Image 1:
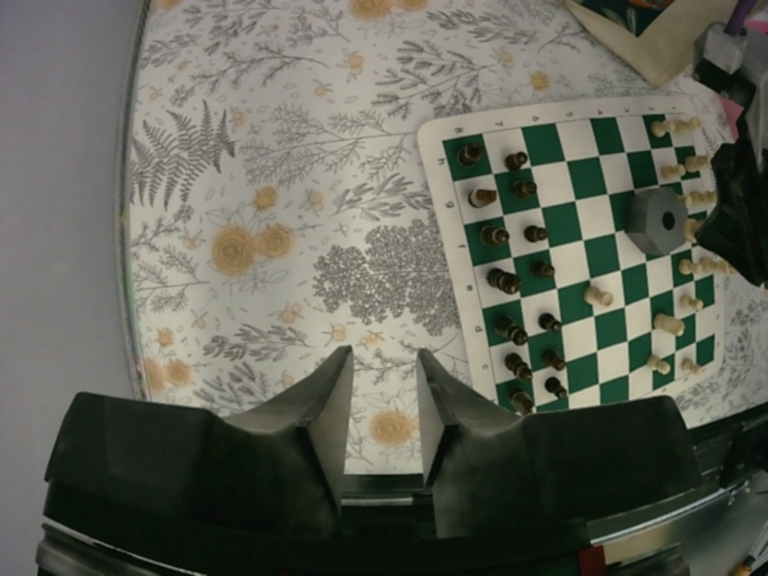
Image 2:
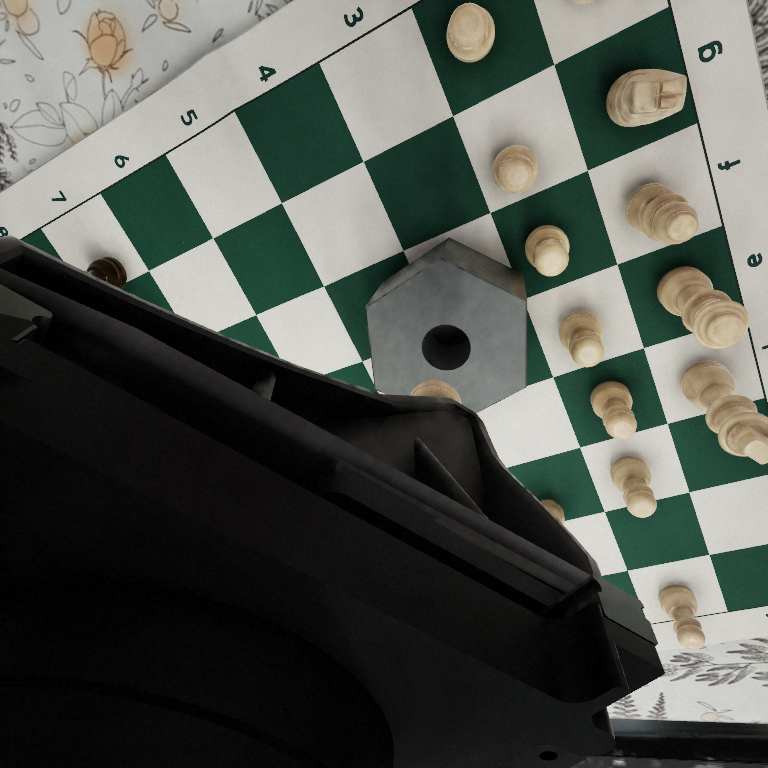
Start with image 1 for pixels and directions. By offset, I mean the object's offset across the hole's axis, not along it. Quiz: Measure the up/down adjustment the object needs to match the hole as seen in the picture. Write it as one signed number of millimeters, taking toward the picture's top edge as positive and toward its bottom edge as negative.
+7 mm

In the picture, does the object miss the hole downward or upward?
It misses downward in the picture.

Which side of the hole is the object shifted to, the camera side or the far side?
The camera side, 3 mm.

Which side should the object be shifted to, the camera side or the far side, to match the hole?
The far side, 3 mm.
